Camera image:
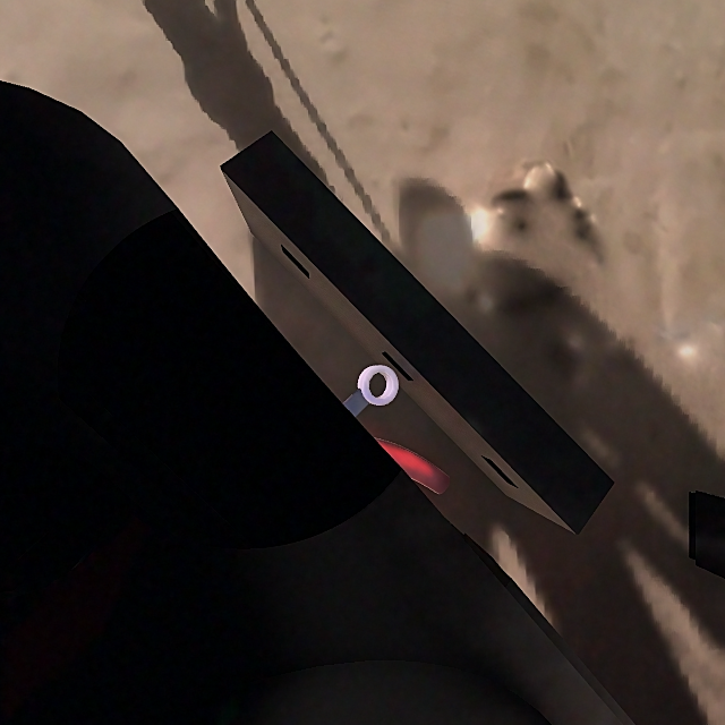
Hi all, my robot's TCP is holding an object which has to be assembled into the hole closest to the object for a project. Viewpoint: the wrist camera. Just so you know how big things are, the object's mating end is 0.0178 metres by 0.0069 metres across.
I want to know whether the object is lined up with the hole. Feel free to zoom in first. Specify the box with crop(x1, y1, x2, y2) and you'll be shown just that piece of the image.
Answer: crop(310, 310, 430, 430)
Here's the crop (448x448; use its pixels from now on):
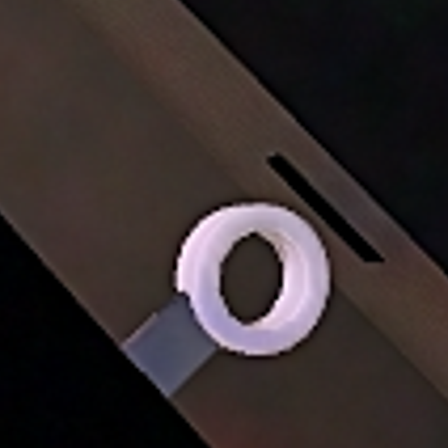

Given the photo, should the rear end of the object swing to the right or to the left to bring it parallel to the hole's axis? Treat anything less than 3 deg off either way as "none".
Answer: none

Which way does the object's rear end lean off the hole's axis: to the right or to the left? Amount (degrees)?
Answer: 1 deg left

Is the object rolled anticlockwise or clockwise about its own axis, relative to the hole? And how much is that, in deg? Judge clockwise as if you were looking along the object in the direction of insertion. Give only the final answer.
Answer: 12 deg clockwise

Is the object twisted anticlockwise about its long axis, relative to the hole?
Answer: No
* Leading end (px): (302, 228)
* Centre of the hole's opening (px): (323, 209)
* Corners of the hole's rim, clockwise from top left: (265, 161), (278, 150), (386, 261), (366, 265)
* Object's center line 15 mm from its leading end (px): (217, 311)
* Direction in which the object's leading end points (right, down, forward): [0.71, -0.66, 0.25]
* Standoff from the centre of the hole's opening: 3.6 mm
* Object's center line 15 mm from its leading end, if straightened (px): (217, 314)
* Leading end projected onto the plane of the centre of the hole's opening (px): (322, 208)
